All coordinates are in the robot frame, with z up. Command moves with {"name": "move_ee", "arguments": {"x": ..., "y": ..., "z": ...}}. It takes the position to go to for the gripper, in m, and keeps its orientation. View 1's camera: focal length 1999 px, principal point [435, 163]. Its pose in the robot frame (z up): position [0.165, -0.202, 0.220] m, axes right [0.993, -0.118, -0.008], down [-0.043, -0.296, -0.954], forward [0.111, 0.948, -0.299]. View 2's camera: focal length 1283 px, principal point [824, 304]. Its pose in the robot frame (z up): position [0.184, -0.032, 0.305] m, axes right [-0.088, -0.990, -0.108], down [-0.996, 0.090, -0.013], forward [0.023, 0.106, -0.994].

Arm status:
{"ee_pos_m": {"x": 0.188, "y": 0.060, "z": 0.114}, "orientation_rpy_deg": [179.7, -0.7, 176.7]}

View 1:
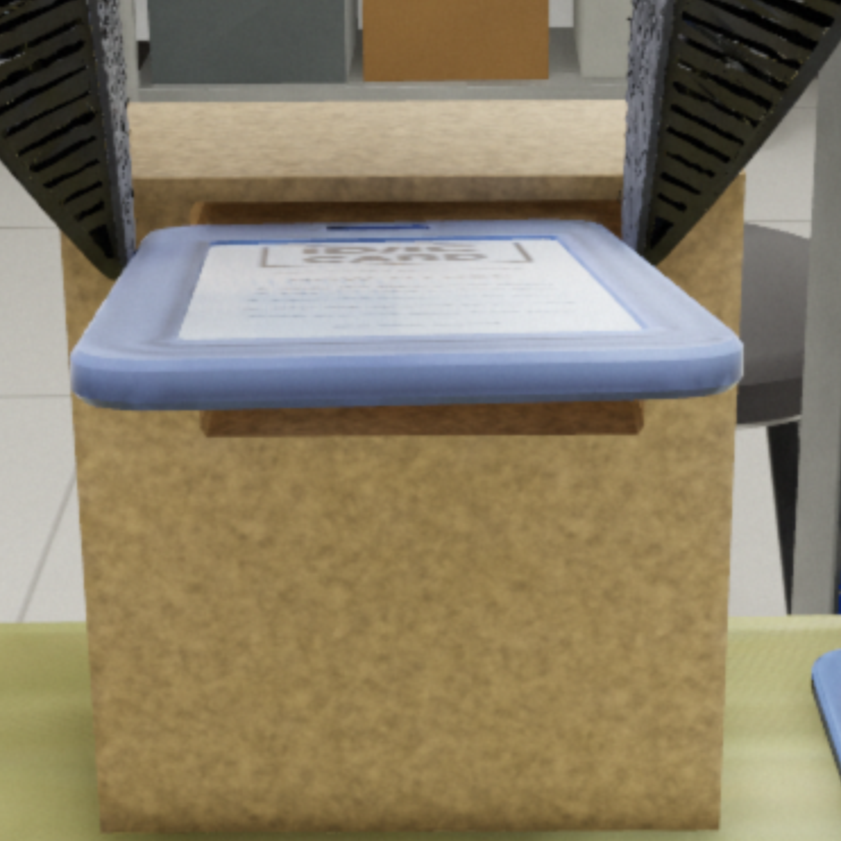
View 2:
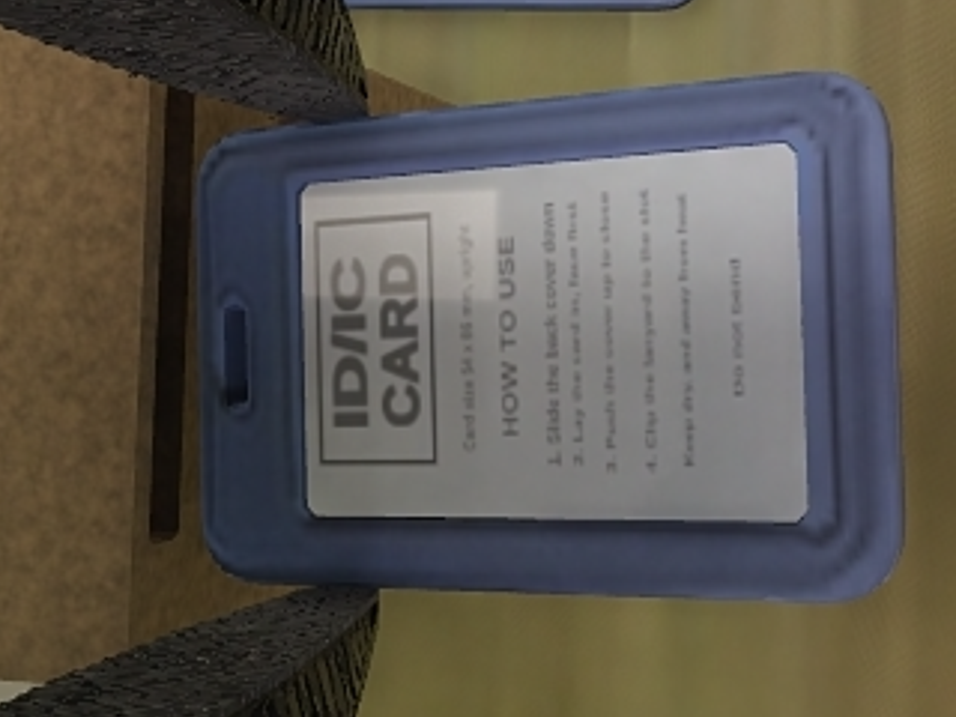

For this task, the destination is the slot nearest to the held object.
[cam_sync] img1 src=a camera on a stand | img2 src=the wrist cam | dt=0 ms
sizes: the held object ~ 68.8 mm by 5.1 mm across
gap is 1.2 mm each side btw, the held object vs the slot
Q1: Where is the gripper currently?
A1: {"x": 0.188, "y": 0.060, "z": 0.114}
